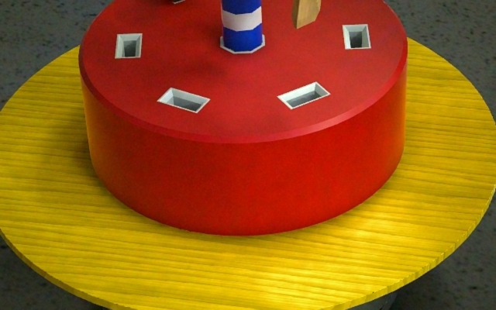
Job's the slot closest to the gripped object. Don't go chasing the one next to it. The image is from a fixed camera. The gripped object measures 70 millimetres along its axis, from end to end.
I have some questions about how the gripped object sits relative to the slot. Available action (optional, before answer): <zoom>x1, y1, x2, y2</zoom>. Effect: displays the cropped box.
<zoom>220, 0, 380, 160</zoom>
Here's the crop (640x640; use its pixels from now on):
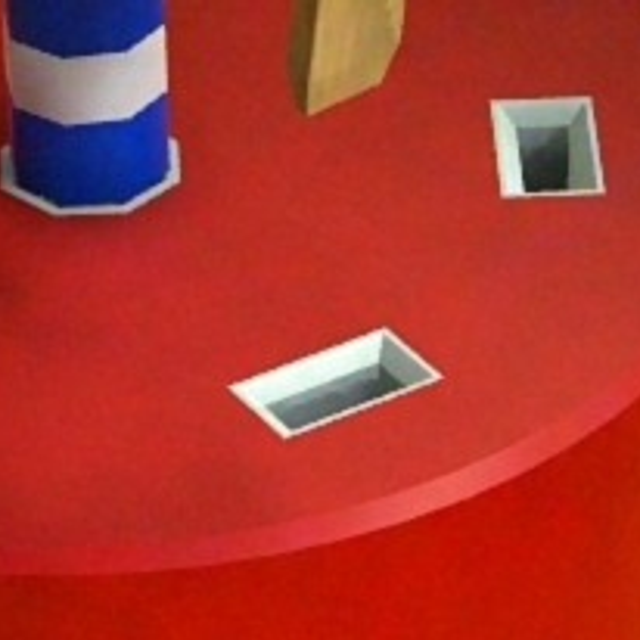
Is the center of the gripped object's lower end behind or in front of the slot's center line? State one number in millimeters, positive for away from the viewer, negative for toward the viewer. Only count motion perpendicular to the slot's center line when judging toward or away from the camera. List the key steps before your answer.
Lower end at [337, 97], slot at [335, 382]
Gap along the axis ≈ 24.8 mm
Pushed straight in, it lands at [343, 379]
Its miss has a component of 3.2 px away from the viewer
Scale that way ≈ 7.68 px/mm
Offset = 3.2 / 7.68 = 0.4 mm
Answer: +0.4
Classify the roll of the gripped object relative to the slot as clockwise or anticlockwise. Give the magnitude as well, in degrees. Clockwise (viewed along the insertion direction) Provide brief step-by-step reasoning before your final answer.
Across its lower end, its midline runs from [328, 91] to [347, 104]
Matched to the slot, that would run from [330, 90] to [345, 104]
So it's rolled about 10° anticlockwise
Answer: anticlockwise, 10°
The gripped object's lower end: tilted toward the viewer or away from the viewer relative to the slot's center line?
away
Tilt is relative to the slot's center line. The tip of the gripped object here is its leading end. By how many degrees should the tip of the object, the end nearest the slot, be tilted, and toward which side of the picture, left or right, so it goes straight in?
6° to the right
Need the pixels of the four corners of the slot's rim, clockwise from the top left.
[247, 389], [381, 338], [423, 375], [289, 427]
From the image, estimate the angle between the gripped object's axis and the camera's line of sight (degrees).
55°
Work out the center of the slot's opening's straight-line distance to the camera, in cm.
45.4 cm
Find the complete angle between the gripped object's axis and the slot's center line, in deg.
7°
